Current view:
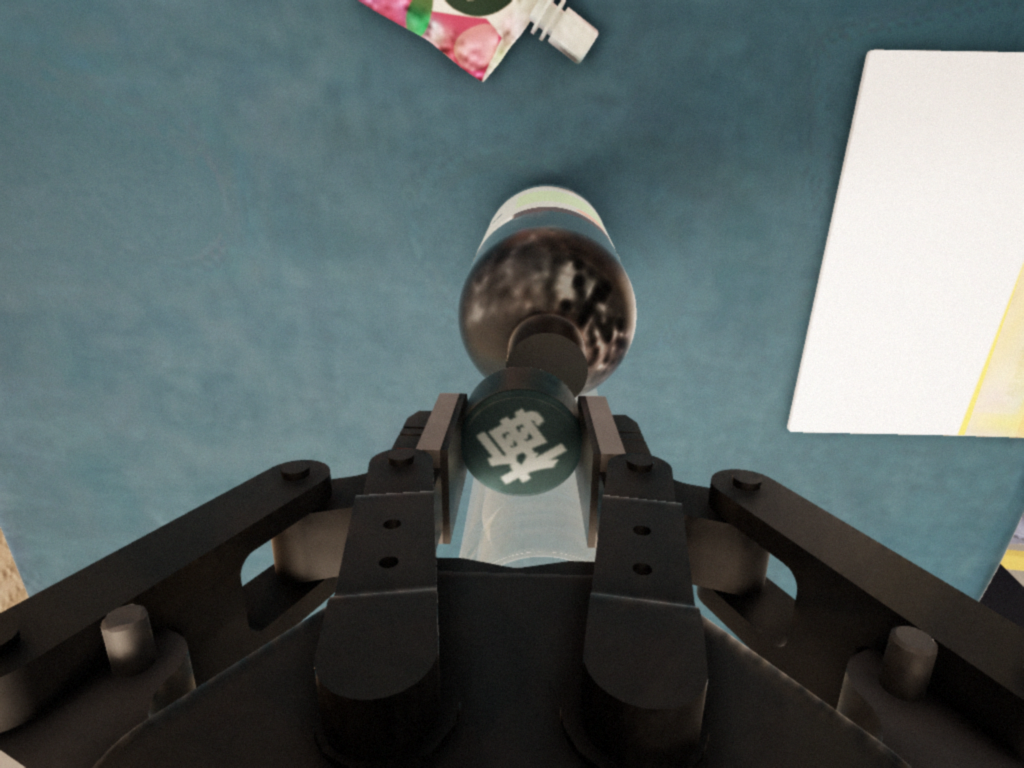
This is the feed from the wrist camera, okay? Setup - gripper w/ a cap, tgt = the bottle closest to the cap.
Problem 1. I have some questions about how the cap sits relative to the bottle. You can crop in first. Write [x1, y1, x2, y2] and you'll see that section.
[440, 240, 660, 460]
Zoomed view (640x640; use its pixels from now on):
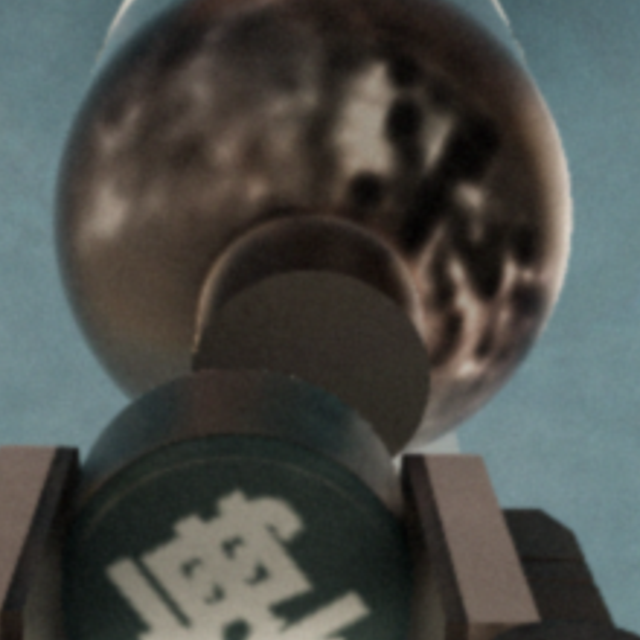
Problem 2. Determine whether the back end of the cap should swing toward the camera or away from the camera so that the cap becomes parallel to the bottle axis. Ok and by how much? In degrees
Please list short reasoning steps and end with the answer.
If it were straight, the cap would be seen about 28° from end-on
It's seen about 28° from end-on
Its back end leans 28 - 28 = 0°
=> 0°
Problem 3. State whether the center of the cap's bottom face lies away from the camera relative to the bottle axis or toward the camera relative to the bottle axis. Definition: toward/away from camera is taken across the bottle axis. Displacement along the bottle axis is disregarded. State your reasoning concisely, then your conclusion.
Leading end at (238, 518), bottle at (310, 383)
Gap along the axis ≈ 22.6 mm
Pushed straight on, it lands at (245, 414)
Its miss has a component of 33.3 px away from the camera
Scale that way ≈ 9.06 px/mm
Offset = 33.3 / 9.06 = 3.7 mm
=> away
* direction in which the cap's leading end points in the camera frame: [0.03, -0.42, 0.91]
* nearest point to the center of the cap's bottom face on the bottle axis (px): (311, 484)
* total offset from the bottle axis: 7.4 mm
